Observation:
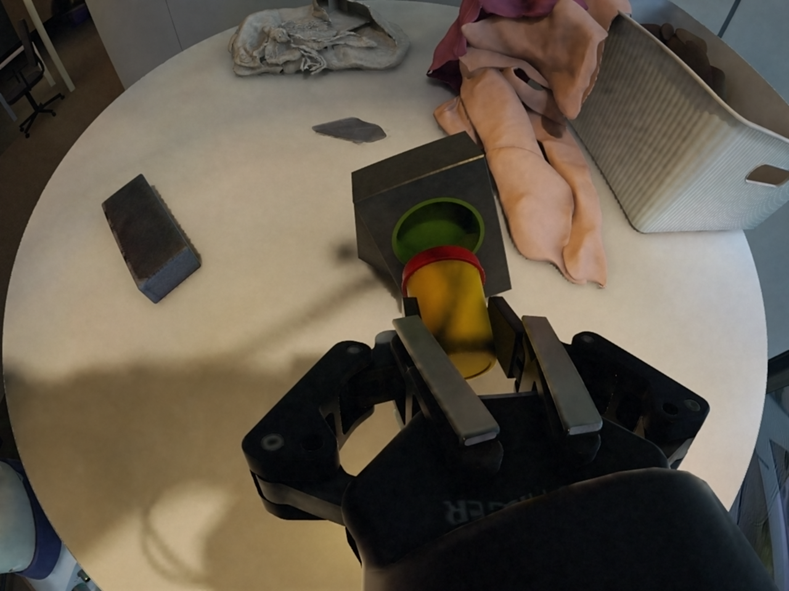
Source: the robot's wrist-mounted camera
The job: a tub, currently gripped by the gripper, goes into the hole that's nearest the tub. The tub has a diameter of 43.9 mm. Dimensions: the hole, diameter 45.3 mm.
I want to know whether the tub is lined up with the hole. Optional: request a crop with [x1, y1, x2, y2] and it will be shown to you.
[330, 160, 570, 400]
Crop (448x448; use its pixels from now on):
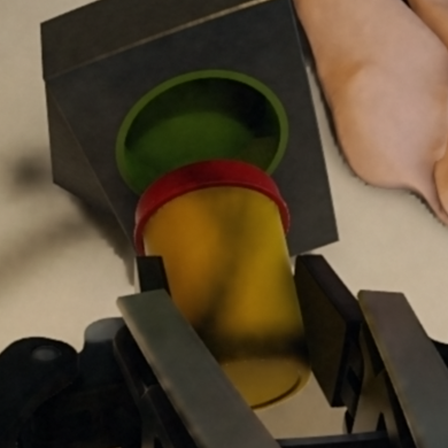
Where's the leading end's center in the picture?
(207,208)
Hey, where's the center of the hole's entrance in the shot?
(203,145)
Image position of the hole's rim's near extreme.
(182,82)
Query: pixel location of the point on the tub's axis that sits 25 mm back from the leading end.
(221,280)
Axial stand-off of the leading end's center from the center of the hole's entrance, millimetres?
8.4 mm
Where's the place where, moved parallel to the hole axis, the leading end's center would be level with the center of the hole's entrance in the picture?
(202,189)
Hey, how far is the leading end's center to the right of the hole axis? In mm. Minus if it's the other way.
-4.4
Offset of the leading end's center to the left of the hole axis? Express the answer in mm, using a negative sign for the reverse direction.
4.4
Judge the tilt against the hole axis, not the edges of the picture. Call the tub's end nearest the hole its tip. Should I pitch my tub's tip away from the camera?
Yes.
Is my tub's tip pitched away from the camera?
No.
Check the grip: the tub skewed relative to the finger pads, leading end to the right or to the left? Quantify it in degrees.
Left, 3°
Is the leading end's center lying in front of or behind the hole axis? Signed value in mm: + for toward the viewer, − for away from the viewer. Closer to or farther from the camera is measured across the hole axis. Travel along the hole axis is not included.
-15.7
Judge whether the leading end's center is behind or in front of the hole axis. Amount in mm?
Behind, 15.7 mm
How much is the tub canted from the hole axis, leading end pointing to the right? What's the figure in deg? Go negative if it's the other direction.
5
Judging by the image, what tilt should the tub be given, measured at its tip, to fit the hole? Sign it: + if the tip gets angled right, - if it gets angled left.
-5°
